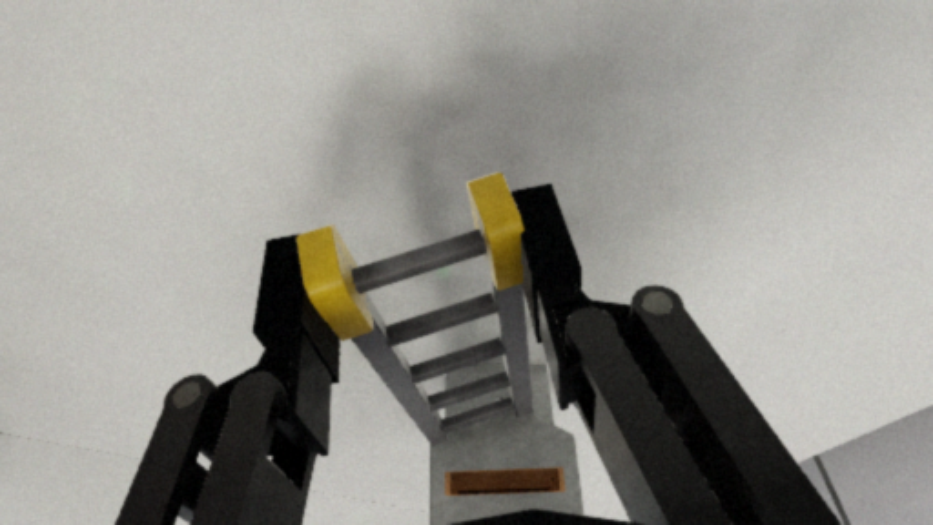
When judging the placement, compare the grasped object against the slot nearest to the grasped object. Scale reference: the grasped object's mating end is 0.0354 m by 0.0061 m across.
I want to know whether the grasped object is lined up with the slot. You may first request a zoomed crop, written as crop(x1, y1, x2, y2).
crop(350, 195, 680, 525)
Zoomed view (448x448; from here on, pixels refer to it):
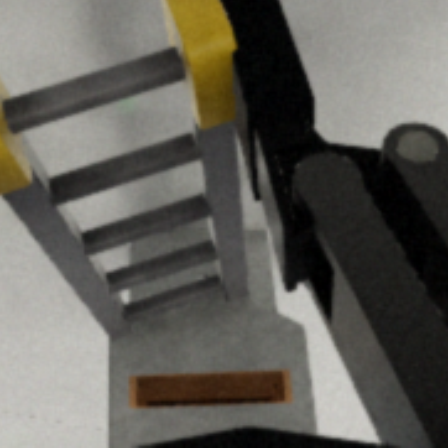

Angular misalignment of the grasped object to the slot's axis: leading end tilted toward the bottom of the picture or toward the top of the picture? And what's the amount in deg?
0 degrees

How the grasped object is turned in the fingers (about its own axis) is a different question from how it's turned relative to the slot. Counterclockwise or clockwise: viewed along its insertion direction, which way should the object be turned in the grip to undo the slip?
It should be turned clockwise in the grip.

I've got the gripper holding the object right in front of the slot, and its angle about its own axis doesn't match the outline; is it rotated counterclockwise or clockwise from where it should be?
It's rotated 15° counterclockwise from where it should be.

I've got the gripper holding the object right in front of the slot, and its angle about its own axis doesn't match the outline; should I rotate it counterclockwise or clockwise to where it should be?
Rotate it 15° clockwise.

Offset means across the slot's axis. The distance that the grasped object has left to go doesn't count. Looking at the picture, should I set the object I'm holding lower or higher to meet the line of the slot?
lower

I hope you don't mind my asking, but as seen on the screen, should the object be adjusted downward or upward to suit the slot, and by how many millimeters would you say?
Downward, 17.3 mm

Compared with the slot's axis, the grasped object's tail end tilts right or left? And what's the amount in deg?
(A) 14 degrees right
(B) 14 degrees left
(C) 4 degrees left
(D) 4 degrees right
C

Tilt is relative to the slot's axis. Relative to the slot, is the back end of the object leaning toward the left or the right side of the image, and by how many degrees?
Toward the left side, 4 degrees

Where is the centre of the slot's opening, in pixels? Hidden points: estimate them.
(210, 389)

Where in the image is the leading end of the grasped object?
(180, 313)

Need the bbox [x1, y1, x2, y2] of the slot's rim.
[136, 371, 285, 407]

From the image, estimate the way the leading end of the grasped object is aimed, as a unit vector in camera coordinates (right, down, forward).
[0.12, 0.51, 0.85]

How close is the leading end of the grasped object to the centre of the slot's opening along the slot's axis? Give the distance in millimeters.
Unclear when looking along the axis: about 0 to 13 mm. A look from the side would help.

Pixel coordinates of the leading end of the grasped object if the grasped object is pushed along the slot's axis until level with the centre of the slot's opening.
(180, 317)
